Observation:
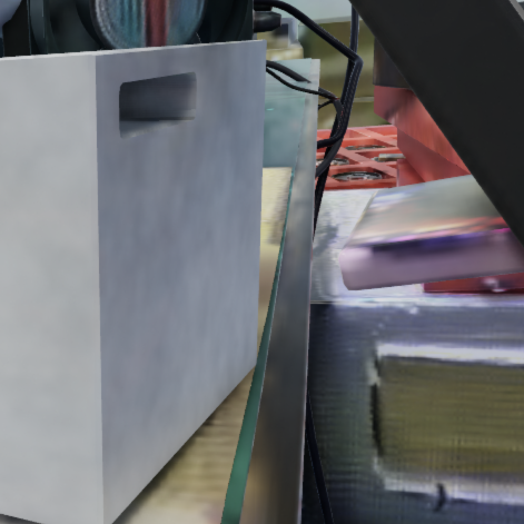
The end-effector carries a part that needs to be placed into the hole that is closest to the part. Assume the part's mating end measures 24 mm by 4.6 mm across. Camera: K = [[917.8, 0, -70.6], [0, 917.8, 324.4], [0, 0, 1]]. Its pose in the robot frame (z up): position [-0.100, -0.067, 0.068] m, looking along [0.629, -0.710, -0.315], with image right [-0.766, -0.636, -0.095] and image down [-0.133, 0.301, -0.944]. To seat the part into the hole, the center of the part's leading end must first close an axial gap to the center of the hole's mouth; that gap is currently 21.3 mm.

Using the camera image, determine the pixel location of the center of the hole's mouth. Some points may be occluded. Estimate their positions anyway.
[161, 103]
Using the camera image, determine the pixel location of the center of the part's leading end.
[358, 238]
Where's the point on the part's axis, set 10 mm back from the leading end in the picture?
[458, 223]
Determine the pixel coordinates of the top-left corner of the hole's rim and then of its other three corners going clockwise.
[118, 83], [196, 71], [196, 119], [119, 140]
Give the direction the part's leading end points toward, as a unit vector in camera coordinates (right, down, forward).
[-0.79, 0.10, 0.60]
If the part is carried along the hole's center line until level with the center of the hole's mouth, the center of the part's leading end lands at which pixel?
[175, 230]
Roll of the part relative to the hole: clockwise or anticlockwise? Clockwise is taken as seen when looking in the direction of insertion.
Anticlockwise
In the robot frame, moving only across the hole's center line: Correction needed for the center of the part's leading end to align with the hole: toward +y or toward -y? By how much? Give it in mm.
4 mm +y
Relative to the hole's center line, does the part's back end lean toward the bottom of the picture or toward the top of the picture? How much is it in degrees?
12° up
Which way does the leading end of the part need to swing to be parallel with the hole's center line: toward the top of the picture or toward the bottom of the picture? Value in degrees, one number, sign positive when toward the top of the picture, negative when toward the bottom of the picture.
12
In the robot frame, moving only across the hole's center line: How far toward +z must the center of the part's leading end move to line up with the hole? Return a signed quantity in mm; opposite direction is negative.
16
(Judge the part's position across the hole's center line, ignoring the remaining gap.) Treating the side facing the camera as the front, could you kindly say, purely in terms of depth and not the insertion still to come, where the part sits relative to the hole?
Behind it
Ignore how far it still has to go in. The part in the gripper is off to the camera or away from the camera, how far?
Away from the camera, 7 mm.
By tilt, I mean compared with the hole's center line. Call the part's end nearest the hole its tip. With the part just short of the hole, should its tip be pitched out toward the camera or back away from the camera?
Out toward the camera
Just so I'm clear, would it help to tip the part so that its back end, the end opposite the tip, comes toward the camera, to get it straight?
No
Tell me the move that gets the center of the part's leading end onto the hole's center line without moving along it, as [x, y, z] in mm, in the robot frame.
[-0.5, 4.2, 16.3]
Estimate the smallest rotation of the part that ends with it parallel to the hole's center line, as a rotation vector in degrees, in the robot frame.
[1, -12, 0]
